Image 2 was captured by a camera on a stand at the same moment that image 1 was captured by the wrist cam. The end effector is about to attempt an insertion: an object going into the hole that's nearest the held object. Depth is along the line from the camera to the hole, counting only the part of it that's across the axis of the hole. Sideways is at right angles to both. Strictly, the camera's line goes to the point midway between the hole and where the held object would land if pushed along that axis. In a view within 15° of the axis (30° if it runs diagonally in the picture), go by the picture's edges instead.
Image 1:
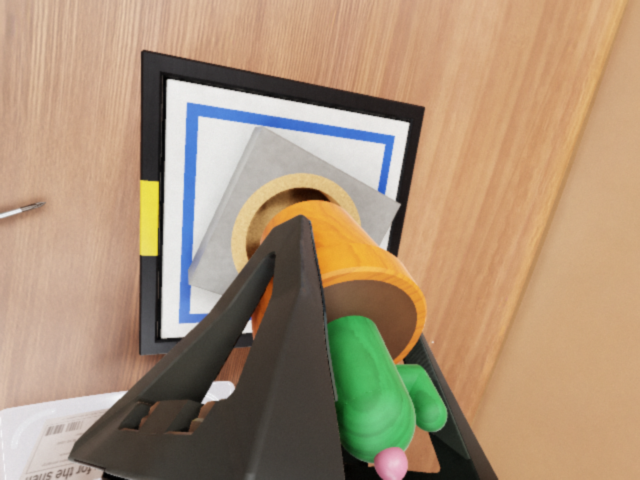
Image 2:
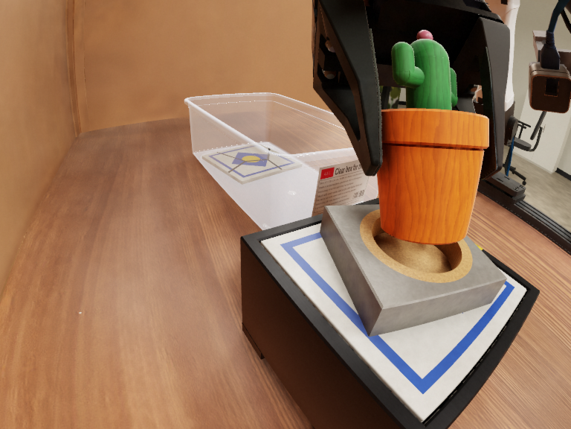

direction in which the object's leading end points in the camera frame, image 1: [-0.23, -0.55, 0.80]

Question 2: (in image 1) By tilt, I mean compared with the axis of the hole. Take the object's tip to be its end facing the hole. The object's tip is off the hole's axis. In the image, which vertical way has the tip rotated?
Up

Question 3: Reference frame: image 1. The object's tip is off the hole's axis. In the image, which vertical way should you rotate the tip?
Down
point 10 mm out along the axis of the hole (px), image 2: x=424, y=223
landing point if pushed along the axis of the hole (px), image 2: x=418, y=242
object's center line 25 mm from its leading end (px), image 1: x=322, y=278
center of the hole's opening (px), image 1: x=300, y=241
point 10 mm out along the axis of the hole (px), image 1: x=307, y=248
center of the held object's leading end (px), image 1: x=309, y=243

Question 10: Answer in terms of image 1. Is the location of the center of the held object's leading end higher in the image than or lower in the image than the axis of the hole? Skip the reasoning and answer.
higher
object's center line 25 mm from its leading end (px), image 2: x=427, y=179

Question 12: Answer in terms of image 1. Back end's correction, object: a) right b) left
a

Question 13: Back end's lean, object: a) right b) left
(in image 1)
b
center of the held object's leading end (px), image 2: x=423, y=229
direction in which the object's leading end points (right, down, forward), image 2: [0.03, 0.97, 0.26]
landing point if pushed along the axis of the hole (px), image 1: x=304, y=238

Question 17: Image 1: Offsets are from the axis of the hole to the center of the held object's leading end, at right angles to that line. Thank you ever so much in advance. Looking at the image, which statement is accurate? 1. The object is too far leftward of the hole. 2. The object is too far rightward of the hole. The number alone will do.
2
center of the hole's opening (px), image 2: x=418, y=239
